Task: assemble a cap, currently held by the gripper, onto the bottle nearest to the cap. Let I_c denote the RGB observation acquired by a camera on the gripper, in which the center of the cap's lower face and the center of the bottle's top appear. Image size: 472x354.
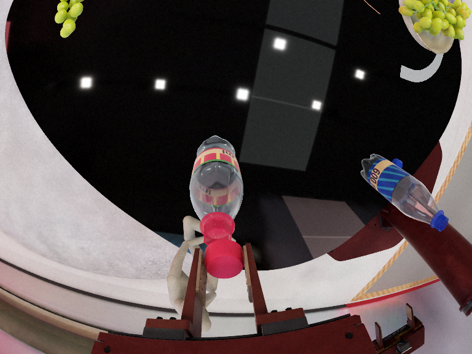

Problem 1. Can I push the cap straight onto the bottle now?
No. Move the cap 4 mm to the left and 3 mm nearer to the camera. Then guide it straight on.
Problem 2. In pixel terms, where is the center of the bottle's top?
(217, 238)
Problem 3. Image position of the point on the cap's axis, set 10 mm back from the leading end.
(224, 262)
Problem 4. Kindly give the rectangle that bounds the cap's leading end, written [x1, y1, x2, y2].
[204, 239, 242, 265]
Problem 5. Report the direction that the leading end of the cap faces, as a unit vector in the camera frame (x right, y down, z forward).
[-0.08, -0.45, 0.89]
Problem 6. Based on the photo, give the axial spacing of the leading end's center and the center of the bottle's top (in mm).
14
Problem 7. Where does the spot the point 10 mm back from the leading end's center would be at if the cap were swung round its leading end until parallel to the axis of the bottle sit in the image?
(224, 262)
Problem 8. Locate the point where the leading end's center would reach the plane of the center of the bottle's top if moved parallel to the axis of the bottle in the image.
(223, 241)
